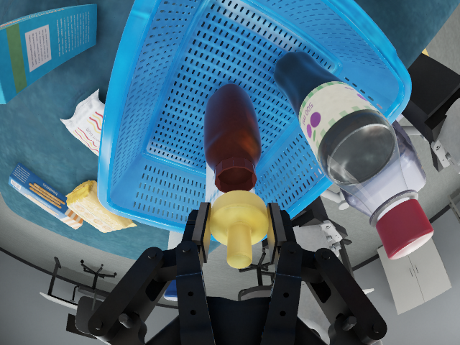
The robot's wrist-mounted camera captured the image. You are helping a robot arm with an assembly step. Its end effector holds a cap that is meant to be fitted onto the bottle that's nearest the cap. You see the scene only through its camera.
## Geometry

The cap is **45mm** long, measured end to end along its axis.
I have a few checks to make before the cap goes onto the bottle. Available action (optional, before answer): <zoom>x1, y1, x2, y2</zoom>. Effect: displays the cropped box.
<zoom>130, 130, 330, 330</zoom>
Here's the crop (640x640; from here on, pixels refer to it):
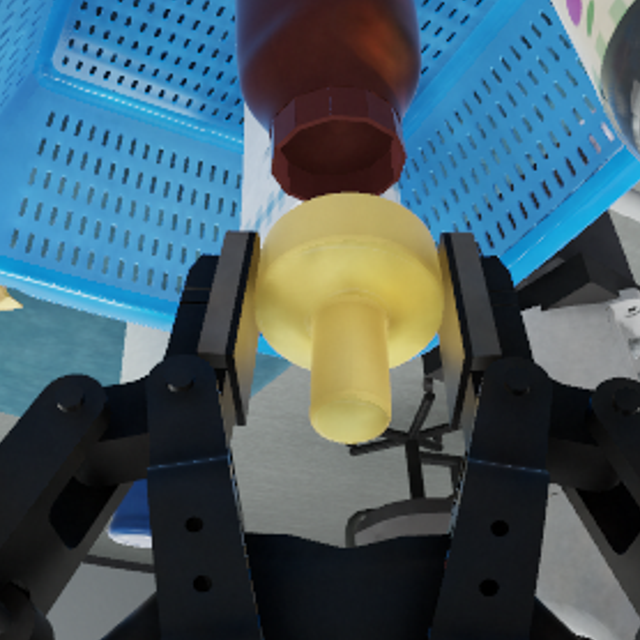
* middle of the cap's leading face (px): [348, 265]
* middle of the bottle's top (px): [338, 164]
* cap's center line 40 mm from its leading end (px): [350, 403]
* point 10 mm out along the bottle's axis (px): [341, 195]
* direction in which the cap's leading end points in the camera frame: [0.02, -0.49, 0.87]
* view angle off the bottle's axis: 47.5 deg
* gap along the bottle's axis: 29.6 mm
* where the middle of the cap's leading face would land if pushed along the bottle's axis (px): [339, 169]
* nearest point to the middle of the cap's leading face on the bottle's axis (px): [347, 261]

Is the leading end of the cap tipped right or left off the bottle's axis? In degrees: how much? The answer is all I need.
right, 2.8 deg

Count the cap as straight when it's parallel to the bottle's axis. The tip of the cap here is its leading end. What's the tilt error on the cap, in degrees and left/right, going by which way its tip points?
2.8° right

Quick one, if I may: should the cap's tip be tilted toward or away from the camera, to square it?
Toward

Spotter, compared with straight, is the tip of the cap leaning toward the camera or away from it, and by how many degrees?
Away from the camera, 16.1°
